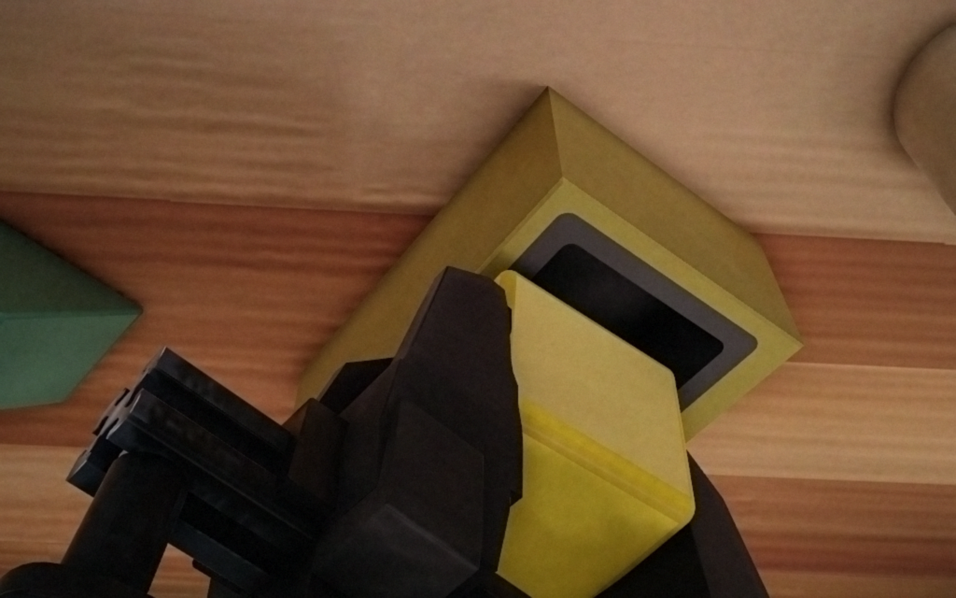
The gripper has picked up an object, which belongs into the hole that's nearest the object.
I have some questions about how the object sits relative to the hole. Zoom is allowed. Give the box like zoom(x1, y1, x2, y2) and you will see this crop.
zoom(200, 8, 790, 598)
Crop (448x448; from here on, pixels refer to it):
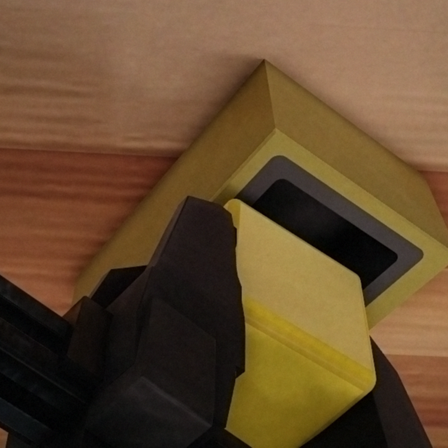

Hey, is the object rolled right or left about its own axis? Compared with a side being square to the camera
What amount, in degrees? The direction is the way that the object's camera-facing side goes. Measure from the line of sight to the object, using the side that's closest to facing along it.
Right, 35°
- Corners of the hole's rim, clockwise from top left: (280, 175), (401, 256), (299, 344), (182, 277)

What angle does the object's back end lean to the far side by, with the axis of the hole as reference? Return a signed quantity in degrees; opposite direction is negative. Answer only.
-3

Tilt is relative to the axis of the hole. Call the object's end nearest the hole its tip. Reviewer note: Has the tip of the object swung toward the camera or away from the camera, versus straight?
The tip has swung 3° away from the camera.
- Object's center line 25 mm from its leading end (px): (249, 376)
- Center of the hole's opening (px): (291, 267)

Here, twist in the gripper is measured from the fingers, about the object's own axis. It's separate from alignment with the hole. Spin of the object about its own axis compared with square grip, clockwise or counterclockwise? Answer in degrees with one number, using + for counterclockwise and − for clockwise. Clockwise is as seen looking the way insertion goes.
+8

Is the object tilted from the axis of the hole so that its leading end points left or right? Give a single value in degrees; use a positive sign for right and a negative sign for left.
+4

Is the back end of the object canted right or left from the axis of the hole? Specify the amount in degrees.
Left, 4°
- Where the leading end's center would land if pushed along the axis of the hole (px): (252, 267)
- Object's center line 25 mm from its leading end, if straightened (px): (262, 380)
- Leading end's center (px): (253, 281)

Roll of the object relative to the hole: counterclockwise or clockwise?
Counterclockwise

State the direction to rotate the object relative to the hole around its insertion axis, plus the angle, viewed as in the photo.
clockwise, 3°
